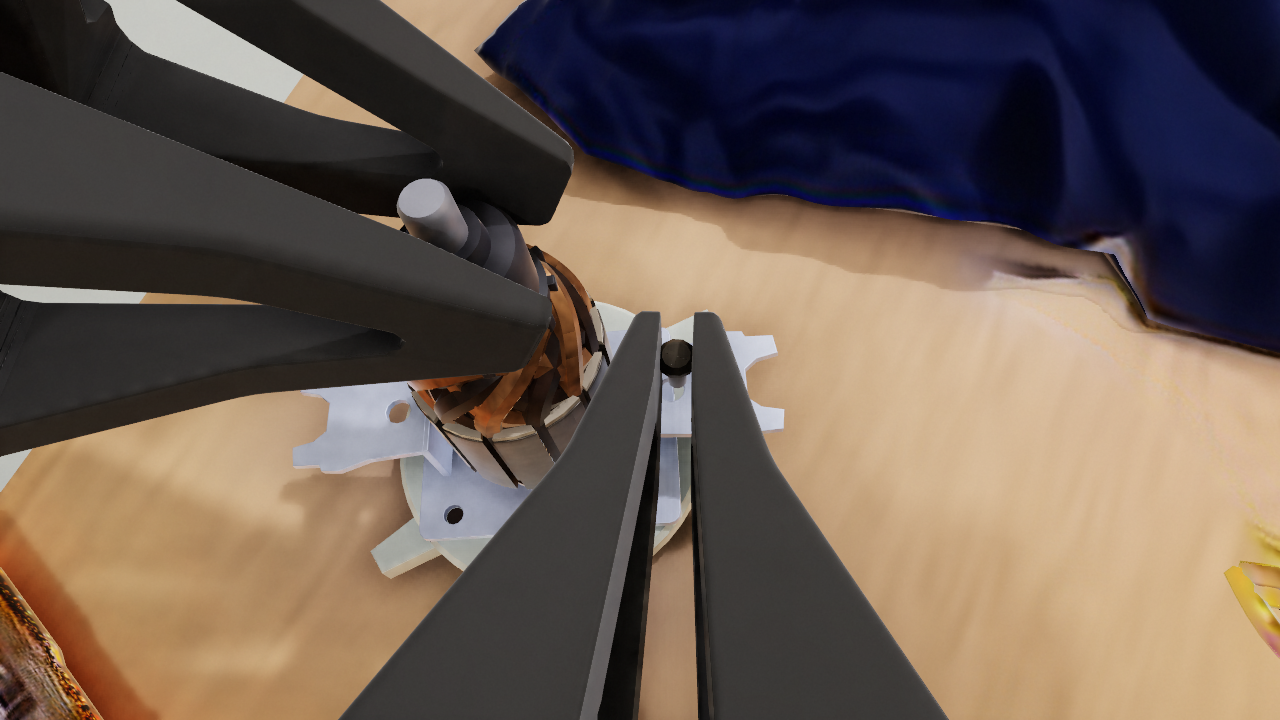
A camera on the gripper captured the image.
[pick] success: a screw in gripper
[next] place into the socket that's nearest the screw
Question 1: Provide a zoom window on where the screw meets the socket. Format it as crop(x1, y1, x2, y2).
crop(600, 320, 780, 500)
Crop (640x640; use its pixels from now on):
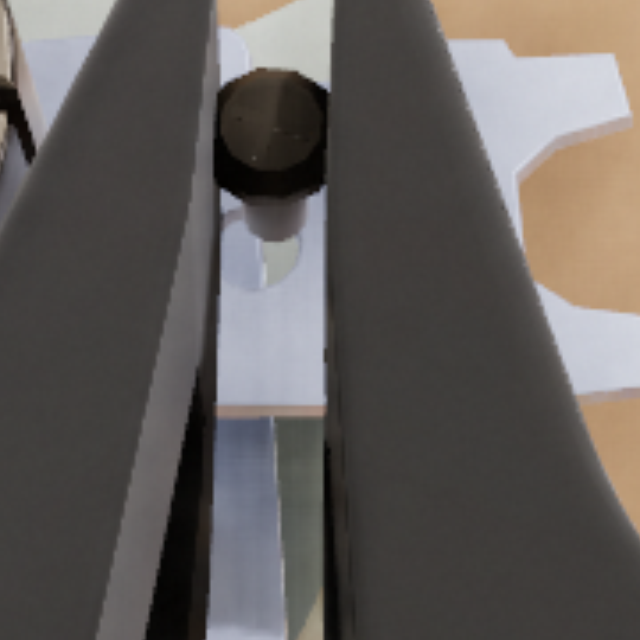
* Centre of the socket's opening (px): (253, 245)
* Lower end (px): (275, 215)
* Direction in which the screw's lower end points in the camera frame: [0.06, 0.38, 0.92]
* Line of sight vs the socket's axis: 24°
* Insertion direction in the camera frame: [0.11, 0.43, 0.89]
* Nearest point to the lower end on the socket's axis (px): (228, 122)
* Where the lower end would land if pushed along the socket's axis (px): (297, 333)
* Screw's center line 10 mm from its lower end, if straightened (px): (255, 108)

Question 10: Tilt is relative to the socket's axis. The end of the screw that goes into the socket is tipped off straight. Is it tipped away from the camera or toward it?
away

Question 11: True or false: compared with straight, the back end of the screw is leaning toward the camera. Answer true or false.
true

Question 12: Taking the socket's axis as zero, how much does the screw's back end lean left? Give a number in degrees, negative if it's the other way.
-3

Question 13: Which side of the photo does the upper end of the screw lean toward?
The right.

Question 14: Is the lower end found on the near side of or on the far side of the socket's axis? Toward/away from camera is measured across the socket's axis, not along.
Near side

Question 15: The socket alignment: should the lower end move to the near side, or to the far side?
Far side
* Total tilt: 5°
